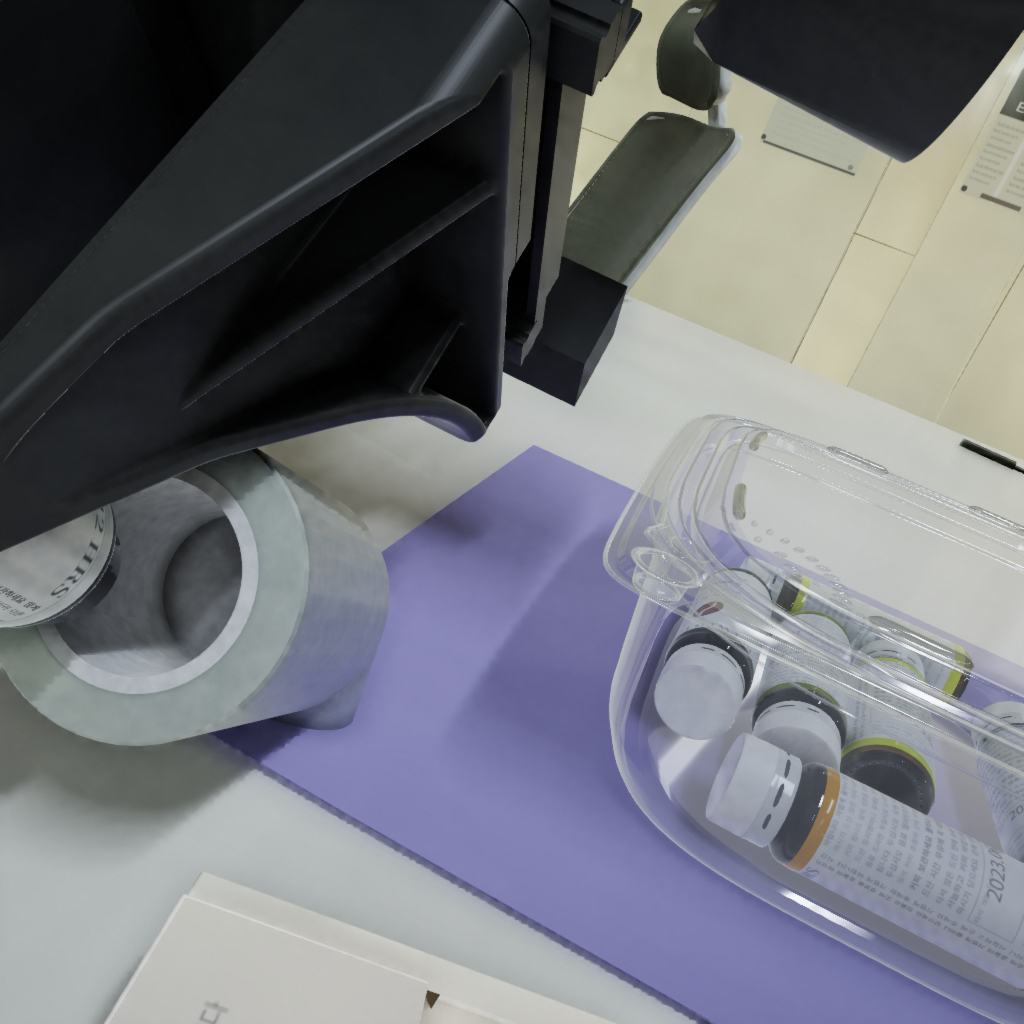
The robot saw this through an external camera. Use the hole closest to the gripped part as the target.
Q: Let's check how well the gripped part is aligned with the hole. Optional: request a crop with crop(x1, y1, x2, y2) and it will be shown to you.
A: crop(0, 360, 360, 720)
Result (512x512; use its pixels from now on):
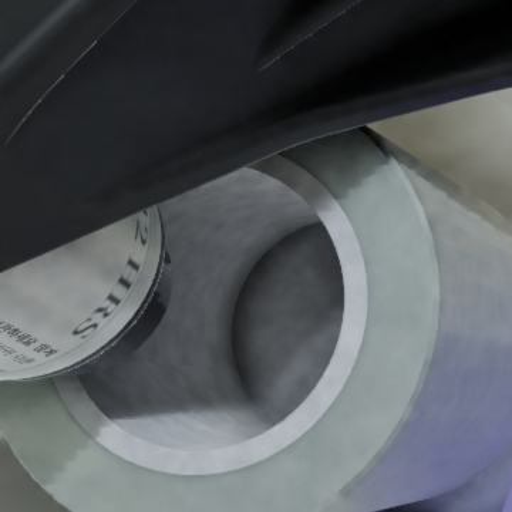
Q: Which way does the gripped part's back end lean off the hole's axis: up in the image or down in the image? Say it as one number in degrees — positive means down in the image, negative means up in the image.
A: -13
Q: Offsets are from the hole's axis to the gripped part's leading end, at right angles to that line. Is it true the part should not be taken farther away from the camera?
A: Yes
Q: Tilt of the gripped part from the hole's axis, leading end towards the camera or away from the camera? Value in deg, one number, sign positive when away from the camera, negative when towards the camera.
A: 4
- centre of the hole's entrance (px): (203,304)
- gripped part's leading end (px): (82,289)
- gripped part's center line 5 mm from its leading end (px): (60,274)
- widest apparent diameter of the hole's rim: 294 px
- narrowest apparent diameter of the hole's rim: 271 px
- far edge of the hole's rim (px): (68,282)
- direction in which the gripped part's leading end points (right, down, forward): [-0.04, 0.35, 0.94]
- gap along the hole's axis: 3.8 mm
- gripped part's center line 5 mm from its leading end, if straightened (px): (53,284)
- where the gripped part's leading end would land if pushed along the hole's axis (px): (103,292)
